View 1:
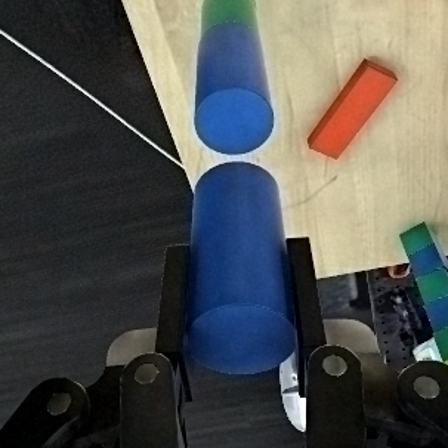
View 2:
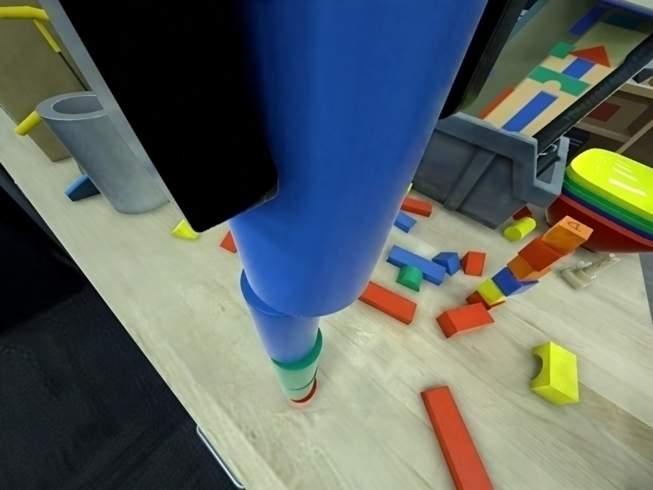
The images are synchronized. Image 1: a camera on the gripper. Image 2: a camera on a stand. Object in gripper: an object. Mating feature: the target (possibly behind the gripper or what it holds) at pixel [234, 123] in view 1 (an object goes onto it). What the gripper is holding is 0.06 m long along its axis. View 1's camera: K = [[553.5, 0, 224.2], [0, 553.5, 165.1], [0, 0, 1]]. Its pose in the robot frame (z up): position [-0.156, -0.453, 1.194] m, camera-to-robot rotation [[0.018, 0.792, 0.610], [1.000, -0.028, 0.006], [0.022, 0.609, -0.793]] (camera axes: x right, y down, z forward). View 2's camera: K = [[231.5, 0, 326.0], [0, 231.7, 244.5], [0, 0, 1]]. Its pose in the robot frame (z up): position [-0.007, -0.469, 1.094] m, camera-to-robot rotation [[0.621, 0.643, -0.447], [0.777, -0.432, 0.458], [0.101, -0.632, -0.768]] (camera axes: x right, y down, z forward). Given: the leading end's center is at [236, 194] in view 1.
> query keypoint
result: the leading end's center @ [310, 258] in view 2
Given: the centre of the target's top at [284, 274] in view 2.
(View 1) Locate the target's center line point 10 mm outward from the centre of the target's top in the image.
[235, 139]

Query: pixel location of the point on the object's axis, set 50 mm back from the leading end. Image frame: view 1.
[240, 312]

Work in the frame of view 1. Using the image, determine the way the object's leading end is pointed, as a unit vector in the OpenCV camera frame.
[-0.01, -0.59, 0.80]

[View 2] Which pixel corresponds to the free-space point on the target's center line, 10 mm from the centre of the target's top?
[283, 257]

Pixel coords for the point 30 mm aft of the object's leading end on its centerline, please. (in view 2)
[314, 128]

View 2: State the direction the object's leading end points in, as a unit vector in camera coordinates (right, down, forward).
[-0.08, 0.64, 0.77]

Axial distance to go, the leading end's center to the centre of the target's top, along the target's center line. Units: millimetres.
24.7 mm

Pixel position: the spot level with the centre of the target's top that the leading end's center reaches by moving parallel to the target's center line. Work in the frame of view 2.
[306, 303]

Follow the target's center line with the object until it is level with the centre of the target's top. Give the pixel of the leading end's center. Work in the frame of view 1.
[234, 152]

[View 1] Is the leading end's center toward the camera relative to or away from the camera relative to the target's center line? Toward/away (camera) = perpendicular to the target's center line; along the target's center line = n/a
Away

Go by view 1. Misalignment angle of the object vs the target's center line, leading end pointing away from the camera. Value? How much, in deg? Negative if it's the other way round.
+1

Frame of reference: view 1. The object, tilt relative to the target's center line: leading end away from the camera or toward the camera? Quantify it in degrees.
Away, 1°

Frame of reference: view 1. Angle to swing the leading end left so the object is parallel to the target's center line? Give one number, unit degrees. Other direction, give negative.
+1
